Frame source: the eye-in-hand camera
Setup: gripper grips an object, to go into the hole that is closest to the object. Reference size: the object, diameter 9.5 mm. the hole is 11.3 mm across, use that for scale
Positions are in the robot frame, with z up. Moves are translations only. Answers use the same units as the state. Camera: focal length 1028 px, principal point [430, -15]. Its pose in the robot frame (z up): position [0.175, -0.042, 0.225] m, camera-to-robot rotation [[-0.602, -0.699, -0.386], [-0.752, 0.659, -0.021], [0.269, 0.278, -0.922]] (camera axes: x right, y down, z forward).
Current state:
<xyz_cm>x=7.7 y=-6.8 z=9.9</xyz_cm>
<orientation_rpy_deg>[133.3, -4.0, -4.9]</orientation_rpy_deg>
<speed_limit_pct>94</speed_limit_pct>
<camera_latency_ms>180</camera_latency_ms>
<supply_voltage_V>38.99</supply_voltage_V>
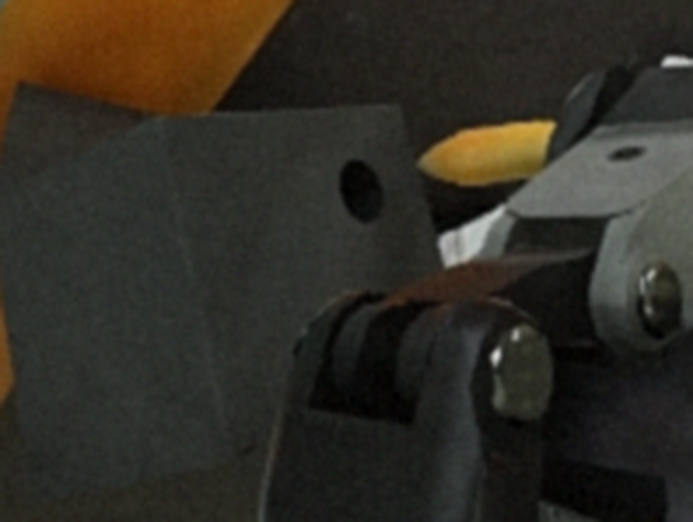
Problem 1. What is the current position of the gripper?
x=7.7 y=-6.8 z=9.9
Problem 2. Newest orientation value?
[133.3, -4.0, -4.9]
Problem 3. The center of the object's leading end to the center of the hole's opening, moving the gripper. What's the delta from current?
x=0.5 y=1.0 z=0.3
